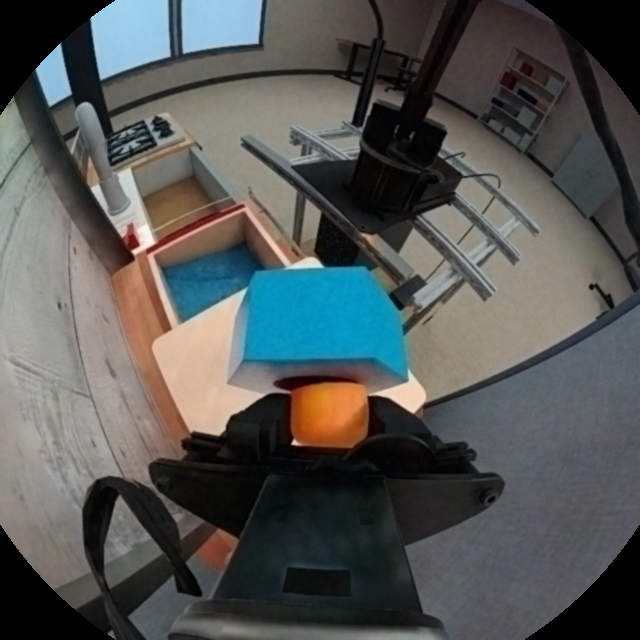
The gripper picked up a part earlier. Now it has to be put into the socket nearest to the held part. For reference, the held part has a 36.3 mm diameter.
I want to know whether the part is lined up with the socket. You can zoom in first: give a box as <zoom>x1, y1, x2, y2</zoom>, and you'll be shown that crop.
<zoom>220, 340, 390, 510</zoom>
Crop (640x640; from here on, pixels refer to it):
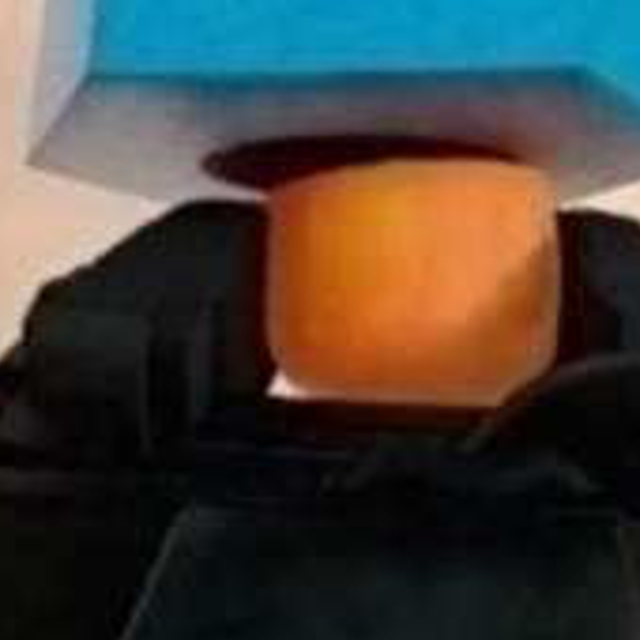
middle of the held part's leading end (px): [405, 181]
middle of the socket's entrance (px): [360, 173]
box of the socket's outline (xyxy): [215, 137, 505, 200]
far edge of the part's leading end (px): [403, 204]
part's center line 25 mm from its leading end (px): [419, 379]
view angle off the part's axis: 79°
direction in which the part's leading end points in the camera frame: [-0.06, -0.89, 0.44]
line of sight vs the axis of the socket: 78°
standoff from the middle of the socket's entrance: 2 mm
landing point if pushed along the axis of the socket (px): [405, 169]

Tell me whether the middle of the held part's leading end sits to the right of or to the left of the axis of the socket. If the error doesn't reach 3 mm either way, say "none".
right

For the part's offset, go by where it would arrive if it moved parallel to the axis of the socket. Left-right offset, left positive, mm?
-6 mm

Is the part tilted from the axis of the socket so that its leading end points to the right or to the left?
left

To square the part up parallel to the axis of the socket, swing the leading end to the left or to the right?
right

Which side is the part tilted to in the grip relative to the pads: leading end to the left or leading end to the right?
left

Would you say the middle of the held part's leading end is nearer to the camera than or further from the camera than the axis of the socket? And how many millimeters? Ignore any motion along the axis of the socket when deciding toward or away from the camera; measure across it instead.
Unclear from this view: somewhere between 9 mm nearer and 1 mm further. A closer look or another angle would help.

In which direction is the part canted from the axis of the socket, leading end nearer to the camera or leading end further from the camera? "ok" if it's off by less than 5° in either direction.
ok
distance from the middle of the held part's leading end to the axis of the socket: 6 mm
